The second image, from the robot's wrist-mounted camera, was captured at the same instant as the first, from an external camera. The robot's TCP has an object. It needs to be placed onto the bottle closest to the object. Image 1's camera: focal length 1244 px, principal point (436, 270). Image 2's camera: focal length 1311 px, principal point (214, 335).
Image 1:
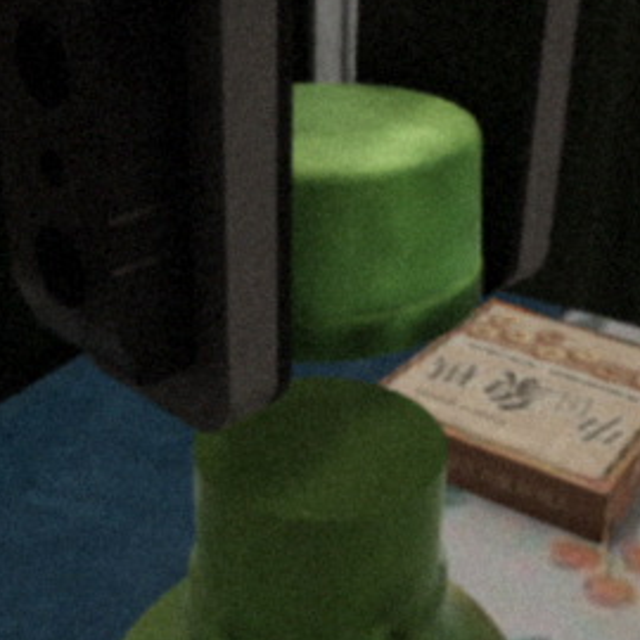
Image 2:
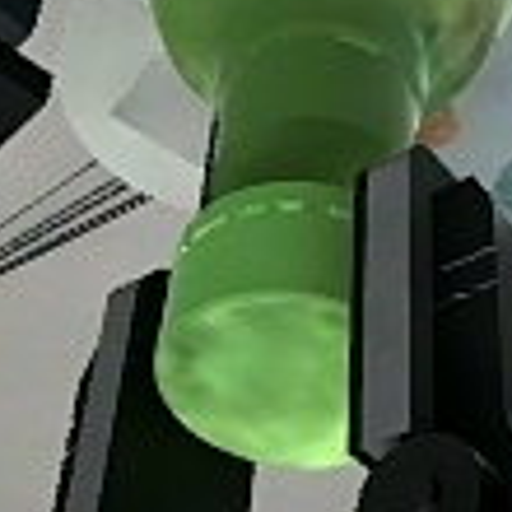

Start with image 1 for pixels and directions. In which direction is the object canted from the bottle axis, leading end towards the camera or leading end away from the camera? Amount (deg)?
3° towards
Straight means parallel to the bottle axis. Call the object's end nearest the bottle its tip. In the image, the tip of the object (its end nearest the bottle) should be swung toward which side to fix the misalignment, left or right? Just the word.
left
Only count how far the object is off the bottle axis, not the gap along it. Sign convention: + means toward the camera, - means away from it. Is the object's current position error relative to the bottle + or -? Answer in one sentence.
The error is -.
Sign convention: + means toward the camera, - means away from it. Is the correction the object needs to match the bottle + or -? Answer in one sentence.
The correction is +.
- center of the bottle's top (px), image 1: (322, 441)
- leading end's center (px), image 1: (322, 291)
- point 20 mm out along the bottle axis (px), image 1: (324, 259)
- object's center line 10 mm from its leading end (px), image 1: (319, 192)
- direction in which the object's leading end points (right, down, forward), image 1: [-0.01, 0.92, 0.39]
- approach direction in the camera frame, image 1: [-0.05, 0.90, 0.43]
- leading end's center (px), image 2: (304, 278)
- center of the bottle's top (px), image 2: (311, 192)
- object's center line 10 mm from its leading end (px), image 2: (295, 343)
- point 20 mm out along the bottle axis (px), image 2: (301, 318)
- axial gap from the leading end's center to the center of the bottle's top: 16 mm
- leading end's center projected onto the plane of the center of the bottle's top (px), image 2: (312, 181)
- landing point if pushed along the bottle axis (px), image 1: (320, 430)
